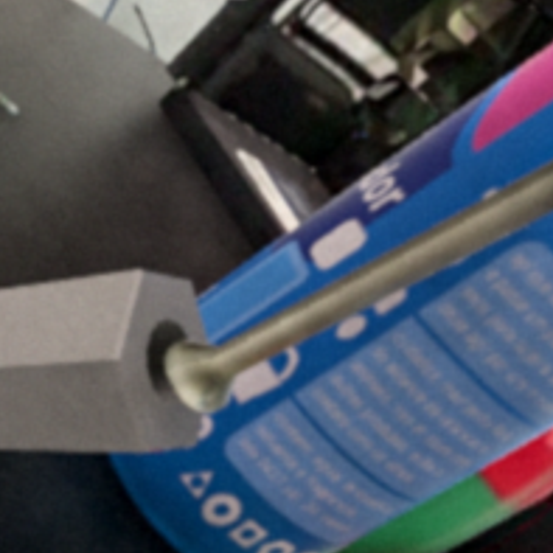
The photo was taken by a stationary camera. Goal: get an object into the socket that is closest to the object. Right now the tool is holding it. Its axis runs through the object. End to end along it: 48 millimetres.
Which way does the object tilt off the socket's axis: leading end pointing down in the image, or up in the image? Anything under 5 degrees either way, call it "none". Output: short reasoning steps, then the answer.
Leading end at (190, 380)
20 mm back along its center line: (407, 266)
If it were straight, that would be at (441, 370)
The difference has a component of 105.7 px up in the image
At about 13.18 px/mm, that's 105.7 / 13.18 = 8.0 mm
Its tail end leans asin(8.0 / 20) = 24° that way, so its leading end points down in the image
So: down

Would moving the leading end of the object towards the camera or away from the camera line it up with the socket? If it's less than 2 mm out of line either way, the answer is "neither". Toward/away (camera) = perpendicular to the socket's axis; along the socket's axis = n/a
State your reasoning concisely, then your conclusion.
Leading end at (190, 380), socket at (170, 361)
Gap along the axis ≈ 2.4 mm
Pushed straight in, it lands at (166, 381)
Its miss has a component of 5.2 px towards the camera
Scale that way ≈ 5.02 px/mm
Offset = 5.2 / 5.02 = 1.0 mm
So: neither

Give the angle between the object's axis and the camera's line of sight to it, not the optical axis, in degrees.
64 degrees
